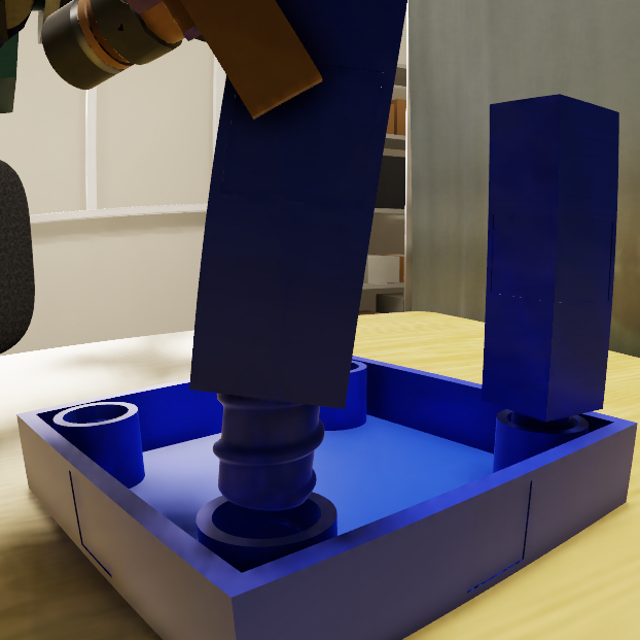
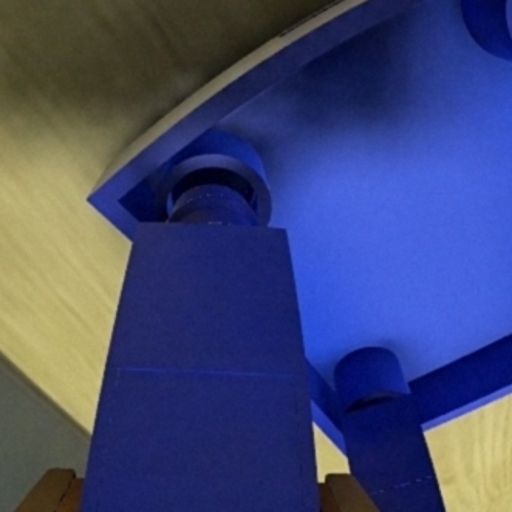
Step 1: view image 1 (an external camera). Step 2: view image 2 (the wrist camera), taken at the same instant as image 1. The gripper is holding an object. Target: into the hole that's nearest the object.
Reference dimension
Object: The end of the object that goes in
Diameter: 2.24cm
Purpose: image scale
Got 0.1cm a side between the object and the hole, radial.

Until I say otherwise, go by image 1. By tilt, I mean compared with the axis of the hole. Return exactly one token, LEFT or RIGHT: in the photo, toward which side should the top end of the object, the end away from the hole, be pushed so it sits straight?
LEFT
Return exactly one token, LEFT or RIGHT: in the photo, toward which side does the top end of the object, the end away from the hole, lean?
RIGHT
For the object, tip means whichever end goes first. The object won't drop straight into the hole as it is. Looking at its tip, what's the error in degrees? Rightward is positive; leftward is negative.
-8°
